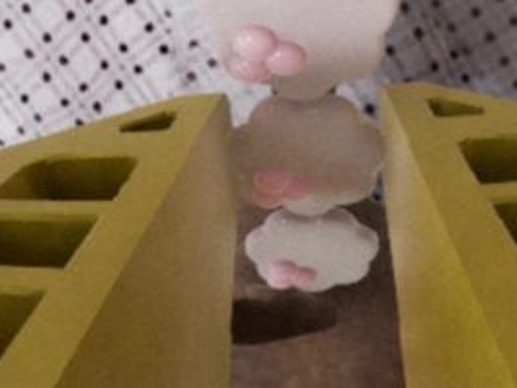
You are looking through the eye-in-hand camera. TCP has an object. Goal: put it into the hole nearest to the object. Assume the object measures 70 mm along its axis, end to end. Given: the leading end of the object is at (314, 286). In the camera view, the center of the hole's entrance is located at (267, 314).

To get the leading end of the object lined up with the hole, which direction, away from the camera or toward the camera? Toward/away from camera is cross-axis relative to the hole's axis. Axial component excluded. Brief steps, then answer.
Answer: Leading end at (314, 286), hole at (267, 314)
Gap along the axis ≈ 2.7 mm
Pushed straight in, it lands at (314, 294)
Its miss has a component of 15.9 px away from the camera
Scale that way ≈ 5.55 px/mm
Offset = 15.9 / 5.55 = 2.9 mm
Answer: Toward
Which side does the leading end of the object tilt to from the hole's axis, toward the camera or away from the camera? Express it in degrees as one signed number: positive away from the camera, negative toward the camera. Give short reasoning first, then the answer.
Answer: If it were straight, the object would be seen about 27° from end-on
It's seen about 27° from end-on
Its back end leans 27 - 27 = 0°
Answer: 0
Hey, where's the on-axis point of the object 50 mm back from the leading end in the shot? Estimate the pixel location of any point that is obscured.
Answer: (303, 66)
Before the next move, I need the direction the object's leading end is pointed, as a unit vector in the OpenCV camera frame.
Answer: [0.04, 0.74, 0.67]
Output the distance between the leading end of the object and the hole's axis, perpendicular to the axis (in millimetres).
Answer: 8.2 mm
